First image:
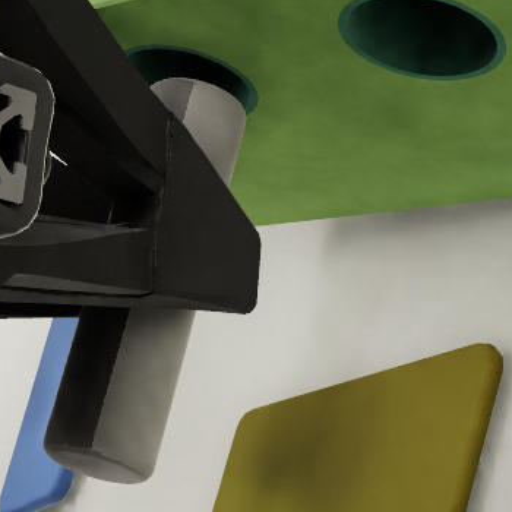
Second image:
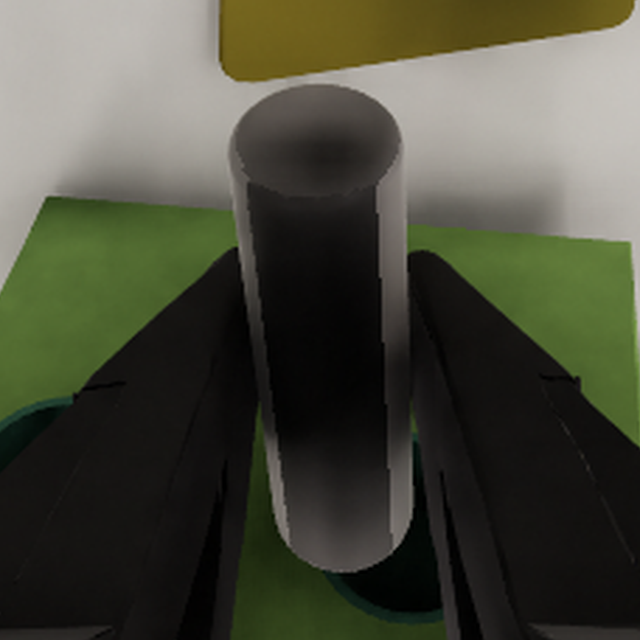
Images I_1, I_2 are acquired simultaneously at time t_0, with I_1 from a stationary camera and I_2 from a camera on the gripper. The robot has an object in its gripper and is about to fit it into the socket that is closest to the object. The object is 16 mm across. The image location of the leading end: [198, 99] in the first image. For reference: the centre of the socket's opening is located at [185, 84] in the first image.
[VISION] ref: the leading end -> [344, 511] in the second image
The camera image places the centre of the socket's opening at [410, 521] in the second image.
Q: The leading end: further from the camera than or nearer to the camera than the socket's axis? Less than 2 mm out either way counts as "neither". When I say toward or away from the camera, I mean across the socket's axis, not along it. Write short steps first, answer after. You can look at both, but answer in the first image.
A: The first image: leading end at [198, 99], socket at [185, 84]
The second image: leading end at [344, 511], socket at [410, 521]
Let g be the gap along the axis, d the offset away from the first image's camera, and s the offset to the right in the first image
s ≈ 2.6 mm
In the first image it looks 1.7 mm out along the axis: 0.89 g + 0.45 d = 1.7
In the second image it looks -7.6 mm across the axis (right is positive): 0.83 d - 0.56 s = -7.6
Solving: g = 5.7 mm, d = -7.4 mm
Answer: Nearer
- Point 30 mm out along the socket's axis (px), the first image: [136, 254]
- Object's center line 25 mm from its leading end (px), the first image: [156, 246]
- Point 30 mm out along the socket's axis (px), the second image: [405, 359]
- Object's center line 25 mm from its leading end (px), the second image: [333, 372]
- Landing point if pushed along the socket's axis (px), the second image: [346, 538]
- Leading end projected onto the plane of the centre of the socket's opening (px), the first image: [206, 67]
